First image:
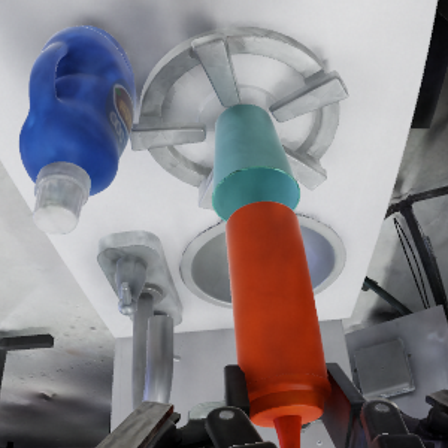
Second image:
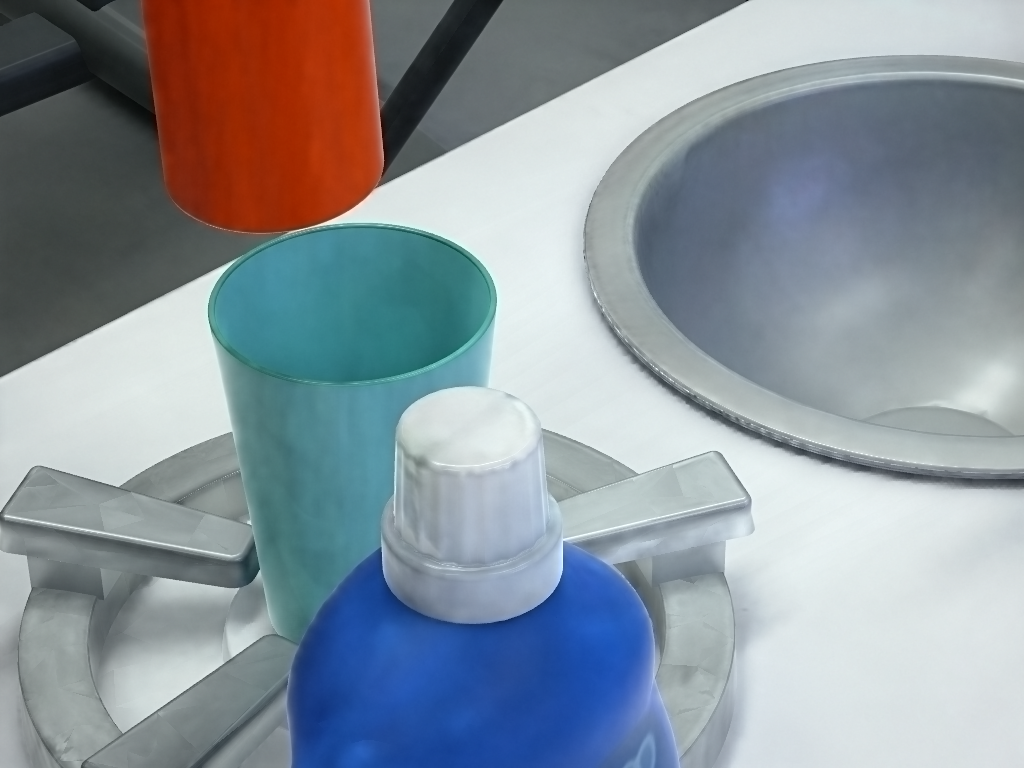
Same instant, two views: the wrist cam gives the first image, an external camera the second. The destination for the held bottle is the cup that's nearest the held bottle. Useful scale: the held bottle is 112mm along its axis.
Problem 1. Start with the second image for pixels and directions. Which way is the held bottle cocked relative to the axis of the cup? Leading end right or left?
right

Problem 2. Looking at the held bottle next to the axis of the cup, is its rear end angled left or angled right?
left

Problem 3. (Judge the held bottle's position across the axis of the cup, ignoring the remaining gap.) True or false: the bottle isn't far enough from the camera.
True

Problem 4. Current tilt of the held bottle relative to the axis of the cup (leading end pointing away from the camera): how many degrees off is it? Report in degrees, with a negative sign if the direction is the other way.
1

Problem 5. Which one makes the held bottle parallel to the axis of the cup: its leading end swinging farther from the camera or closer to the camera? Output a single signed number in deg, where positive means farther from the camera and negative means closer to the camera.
-1

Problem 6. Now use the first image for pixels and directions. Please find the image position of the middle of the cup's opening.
(256, 199)

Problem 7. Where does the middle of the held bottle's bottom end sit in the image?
(261, 226)

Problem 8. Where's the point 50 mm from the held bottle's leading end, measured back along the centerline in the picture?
(275, 317)

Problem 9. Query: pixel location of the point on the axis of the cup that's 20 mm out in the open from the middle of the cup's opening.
(260, 227)

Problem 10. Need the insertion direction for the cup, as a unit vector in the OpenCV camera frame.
[-0.02, -0.89, 0.46]

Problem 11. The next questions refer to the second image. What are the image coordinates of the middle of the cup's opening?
(352, 300)

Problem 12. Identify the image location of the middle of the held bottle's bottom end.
(275, 174)

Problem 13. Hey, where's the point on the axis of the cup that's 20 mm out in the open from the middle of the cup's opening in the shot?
(347, 200)

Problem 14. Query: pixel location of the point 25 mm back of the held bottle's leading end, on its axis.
(260, 39)

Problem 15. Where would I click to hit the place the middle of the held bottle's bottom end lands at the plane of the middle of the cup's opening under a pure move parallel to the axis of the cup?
(286, 337)

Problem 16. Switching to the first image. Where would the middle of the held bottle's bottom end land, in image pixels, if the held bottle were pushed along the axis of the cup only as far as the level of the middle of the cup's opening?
(254, 179)

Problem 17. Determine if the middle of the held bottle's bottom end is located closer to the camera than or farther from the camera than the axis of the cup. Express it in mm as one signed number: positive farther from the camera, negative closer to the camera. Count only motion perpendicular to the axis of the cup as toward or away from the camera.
-14.9

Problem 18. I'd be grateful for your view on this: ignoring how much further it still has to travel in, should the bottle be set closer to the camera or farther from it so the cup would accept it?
farther
